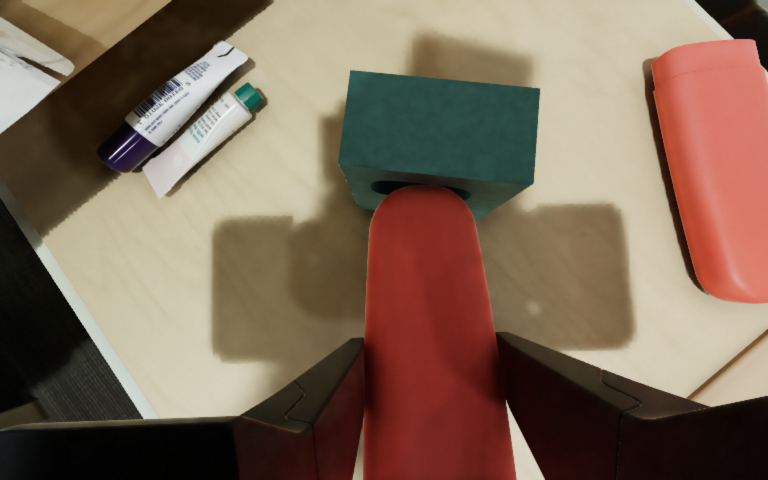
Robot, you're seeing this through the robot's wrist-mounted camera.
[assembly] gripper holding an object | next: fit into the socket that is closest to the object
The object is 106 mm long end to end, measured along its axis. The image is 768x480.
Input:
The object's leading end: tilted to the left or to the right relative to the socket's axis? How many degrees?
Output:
Left, 9°

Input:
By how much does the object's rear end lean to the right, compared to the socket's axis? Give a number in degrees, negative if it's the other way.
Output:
9

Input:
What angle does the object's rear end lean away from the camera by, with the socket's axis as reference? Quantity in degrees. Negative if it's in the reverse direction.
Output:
-7

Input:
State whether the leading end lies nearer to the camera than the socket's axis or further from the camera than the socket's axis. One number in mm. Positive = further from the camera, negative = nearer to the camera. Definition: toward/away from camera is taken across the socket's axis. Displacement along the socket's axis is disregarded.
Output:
-7.5
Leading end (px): (418, 189)
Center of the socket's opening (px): (419, 192)
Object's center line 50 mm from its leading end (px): (429, 343)
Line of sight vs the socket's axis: 75°
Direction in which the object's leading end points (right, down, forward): [-0.04, -0.97, 0.23]
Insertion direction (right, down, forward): [0.11, -0.99, 0.11]
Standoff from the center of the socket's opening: 1.1 mm
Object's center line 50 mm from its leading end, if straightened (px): (402, 339)
